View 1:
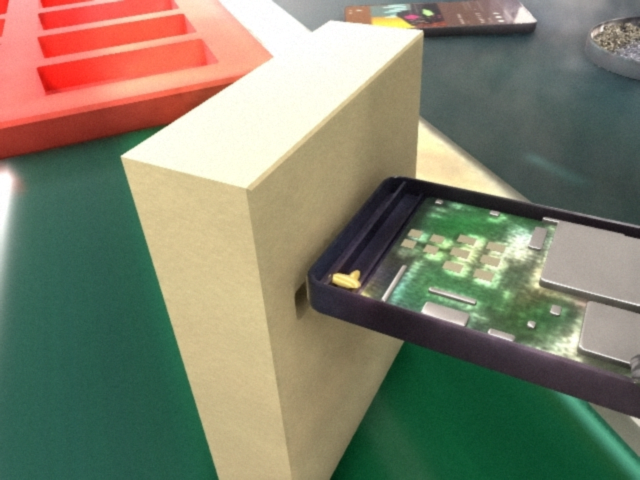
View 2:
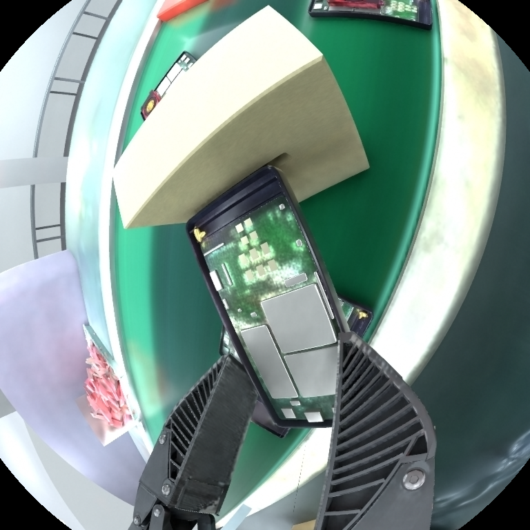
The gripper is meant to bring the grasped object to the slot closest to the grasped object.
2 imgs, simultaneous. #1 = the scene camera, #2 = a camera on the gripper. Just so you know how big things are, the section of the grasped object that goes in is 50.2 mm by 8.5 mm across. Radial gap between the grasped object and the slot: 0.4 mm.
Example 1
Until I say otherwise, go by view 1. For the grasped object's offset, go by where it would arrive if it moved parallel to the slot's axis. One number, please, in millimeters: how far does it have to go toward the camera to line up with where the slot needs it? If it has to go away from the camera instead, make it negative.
-7.3 mm
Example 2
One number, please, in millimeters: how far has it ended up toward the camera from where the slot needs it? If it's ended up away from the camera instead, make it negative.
+7.3 mm
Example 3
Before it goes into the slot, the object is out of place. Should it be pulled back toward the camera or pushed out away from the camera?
Pushed out
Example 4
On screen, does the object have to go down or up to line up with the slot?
Down
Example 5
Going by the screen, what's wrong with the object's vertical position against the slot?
It's high
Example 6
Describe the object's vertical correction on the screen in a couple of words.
Move it down
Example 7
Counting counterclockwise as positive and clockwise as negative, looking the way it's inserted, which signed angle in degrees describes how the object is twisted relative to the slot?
-2.4°
